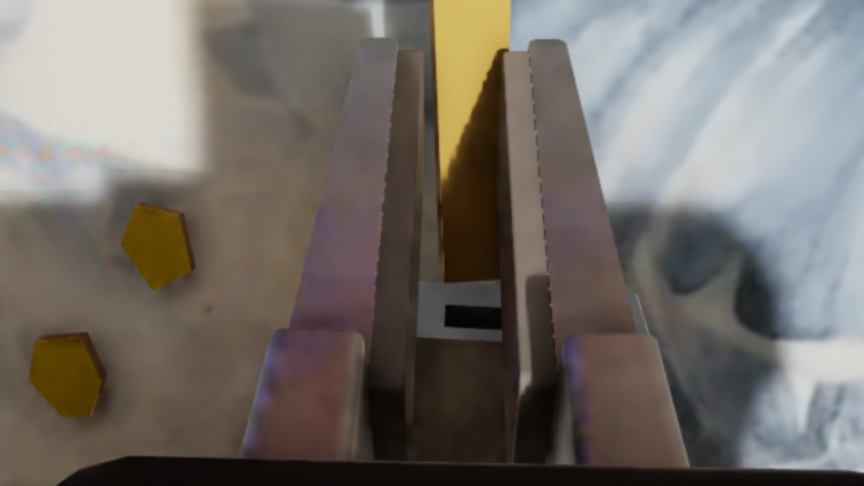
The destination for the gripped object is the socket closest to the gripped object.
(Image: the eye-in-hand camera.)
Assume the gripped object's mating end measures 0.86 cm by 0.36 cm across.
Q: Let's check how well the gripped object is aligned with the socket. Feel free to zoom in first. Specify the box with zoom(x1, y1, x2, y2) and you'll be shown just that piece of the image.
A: zoom(280, 0, 700, 420)
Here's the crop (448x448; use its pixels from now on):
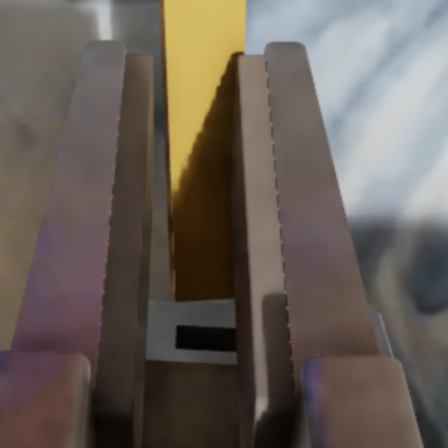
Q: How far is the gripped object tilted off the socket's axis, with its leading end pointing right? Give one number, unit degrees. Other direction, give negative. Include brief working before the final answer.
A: Leading end at [203, 294]
30 mm back along its center line: [203, 61]
If it were straight, that would be at [220, 64]
The difference has a component of 17.7 px left
At about 8.85 px/mm, that's 17.7 / 8.85 = 2.0 mm
Its tail end leans asin(2.0 / 30) = 4° that way, so its leading end points right
So: 4
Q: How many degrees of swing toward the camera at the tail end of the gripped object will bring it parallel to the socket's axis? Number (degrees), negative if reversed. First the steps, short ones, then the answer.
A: If it were straight, the gripped object would be seen about 60° from end-on
It's seen about 61° from end-on
Its tail end leans 61 - 60 = 1° away from the camera, so its leading end points toward the camera
So: 1
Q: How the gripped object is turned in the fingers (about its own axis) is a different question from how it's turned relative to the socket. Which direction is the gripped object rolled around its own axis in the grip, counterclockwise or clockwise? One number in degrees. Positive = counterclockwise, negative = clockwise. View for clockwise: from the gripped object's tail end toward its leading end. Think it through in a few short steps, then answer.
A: Across its leading end, its midline runs from [172, 297] to [233, 291]
Square in the fingers, that would run from [172, 294] to [234, 294]
So it's rolled about 11° counterclockwise
So: 11
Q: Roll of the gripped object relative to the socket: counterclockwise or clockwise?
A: Counterclockwise
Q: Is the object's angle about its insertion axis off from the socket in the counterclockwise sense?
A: Yes.
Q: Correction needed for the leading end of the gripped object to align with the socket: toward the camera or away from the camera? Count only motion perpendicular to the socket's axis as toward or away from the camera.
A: Toward
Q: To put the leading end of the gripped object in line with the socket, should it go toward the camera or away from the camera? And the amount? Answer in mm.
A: 3.1 mm toward
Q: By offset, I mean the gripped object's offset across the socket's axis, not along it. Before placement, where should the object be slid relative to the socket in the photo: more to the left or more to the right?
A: It should be slid more to the right.
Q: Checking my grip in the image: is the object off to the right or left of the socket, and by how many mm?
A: Left, 2.3 mm
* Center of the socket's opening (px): [217, 338]
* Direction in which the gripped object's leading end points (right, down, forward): [0.02, 0.89, 0.45]
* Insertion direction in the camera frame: [-0.05, 0.88, 0.48]
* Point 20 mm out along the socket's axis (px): [230, 194]
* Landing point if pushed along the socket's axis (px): [201, 324]
